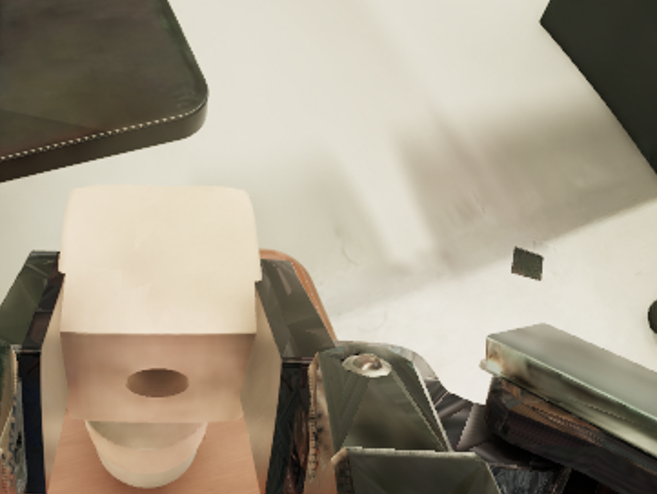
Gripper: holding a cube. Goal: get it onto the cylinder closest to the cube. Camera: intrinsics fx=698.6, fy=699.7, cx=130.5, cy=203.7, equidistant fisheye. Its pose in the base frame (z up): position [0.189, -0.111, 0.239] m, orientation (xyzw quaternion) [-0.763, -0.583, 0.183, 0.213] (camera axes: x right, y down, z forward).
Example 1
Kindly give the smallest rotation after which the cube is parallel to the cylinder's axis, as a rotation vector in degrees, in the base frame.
[4, 9, 0]

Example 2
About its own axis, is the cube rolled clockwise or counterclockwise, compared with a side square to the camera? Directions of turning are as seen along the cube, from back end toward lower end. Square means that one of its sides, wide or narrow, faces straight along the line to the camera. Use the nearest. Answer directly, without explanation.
Counterclockwise

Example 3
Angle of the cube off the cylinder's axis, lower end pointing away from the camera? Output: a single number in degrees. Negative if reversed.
-9

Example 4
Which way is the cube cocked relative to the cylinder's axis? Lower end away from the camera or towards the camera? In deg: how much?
Towards, 9°

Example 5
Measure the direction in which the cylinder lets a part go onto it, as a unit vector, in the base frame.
[0.00, 0.00, -1.00]

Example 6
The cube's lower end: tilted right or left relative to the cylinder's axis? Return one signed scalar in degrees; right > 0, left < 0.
-1

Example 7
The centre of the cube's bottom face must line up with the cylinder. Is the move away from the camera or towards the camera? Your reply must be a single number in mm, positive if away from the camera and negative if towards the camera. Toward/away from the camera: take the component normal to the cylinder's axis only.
0

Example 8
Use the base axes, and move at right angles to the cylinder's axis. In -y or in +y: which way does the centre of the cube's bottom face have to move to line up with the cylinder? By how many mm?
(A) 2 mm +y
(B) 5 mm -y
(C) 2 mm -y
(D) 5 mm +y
C

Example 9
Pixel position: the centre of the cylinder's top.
(145, 379)

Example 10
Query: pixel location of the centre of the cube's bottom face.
(156, 353)

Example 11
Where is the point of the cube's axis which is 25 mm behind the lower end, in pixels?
(159, 272)

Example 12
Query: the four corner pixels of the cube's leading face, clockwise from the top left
(79, 289), (233, 291), (242, 423), (68, 421)

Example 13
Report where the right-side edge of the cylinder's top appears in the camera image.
(218, 377)

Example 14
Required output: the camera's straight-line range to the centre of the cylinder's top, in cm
14.1 cm

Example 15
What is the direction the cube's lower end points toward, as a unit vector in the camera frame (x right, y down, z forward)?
[0.01, 0.67, 0.75]

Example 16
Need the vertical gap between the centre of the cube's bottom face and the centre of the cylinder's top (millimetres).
14 mm

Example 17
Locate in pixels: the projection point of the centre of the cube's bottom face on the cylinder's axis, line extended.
(144, 354)

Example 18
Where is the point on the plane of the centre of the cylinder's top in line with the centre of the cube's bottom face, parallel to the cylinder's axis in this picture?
(155, 378)
